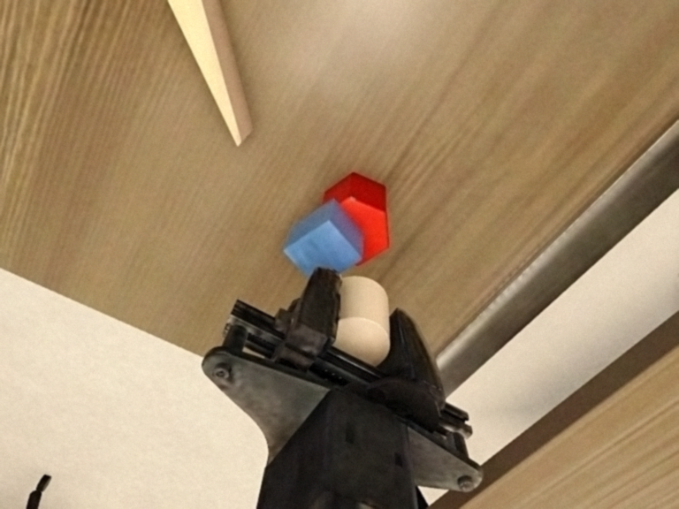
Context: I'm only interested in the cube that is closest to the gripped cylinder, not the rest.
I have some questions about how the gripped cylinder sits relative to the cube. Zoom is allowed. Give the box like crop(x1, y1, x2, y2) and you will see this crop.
crop(210, 160, 440, 390)
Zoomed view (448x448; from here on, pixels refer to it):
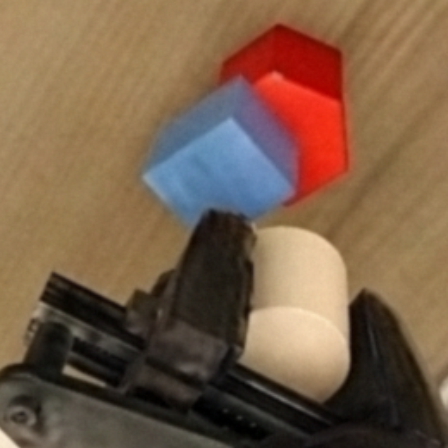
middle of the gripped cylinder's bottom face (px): (282, 277)
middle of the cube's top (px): (218, 186)
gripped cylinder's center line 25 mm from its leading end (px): (277, 349)
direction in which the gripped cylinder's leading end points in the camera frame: [0.07, -0.51, 0.86]
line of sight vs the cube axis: 30.4 degrees
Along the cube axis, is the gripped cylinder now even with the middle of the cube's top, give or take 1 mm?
no
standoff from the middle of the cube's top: 28.5 mm
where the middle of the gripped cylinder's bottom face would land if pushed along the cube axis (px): (287, 214)
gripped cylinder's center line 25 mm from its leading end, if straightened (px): (278, 348)
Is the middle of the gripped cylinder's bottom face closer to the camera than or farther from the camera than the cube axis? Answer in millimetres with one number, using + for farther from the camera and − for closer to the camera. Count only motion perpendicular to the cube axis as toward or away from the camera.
5.6
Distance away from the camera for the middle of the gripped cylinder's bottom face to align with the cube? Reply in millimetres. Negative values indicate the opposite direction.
-5.6
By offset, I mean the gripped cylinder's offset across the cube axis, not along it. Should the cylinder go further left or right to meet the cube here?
left
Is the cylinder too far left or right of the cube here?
right
